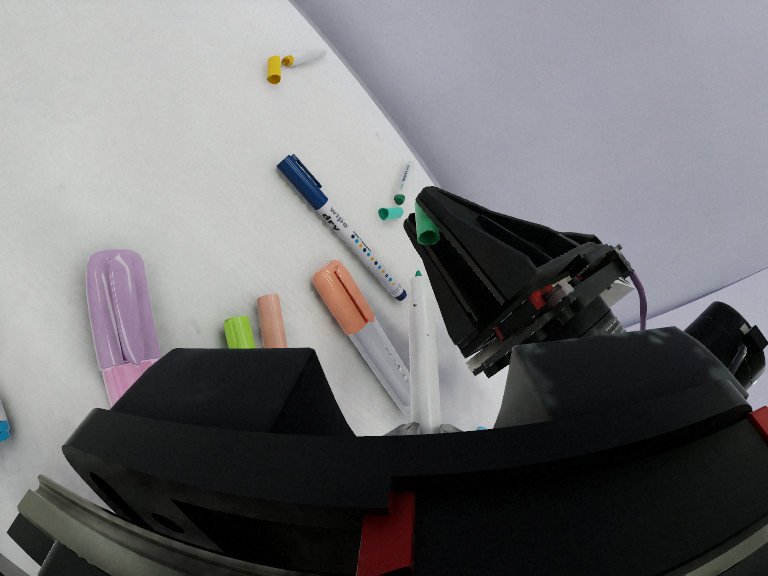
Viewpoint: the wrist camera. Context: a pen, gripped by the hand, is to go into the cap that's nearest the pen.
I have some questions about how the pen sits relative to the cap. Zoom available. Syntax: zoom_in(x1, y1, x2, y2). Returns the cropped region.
zoom_in(370, 210, 500, 340)
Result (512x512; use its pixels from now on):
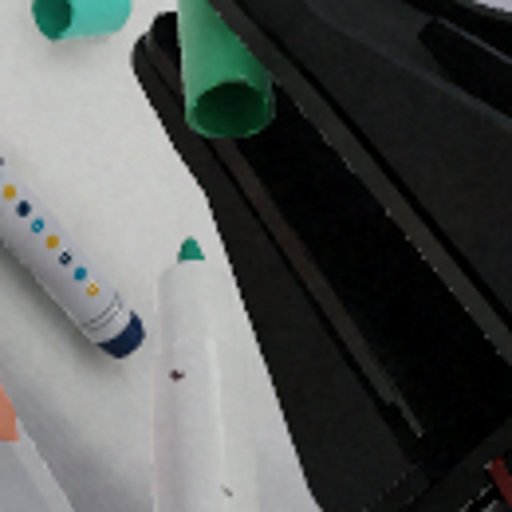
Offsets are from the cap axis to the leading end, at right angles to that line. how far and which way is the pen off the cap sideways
7 mm left
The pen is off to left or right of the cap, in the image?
Left
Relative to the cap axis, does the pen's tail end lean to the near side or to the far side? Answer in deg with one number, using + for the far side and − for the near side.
5.8
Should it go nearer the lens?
Yes
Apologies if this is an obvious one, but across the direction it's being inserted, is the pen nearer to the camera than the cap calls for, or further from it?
further
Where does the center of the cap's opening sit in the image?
(230, 110)
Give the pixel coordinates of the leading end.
(189, 238)
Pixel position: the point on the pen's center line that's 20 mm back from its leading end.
(198, 376)
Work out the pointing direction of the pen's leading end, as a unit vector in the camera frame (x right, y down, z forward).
[0.00, -0.84, 0.54]
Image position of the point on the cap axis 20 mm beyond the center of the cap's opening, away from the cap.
(243, 220)
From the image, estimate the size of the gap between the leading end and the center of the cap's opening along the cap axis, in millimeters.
21
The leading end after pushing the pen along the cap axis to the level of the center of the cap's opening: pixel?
(180, 123)
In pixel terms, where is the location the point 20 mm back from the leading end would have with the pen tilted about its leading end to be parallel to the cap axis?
(198, 367)
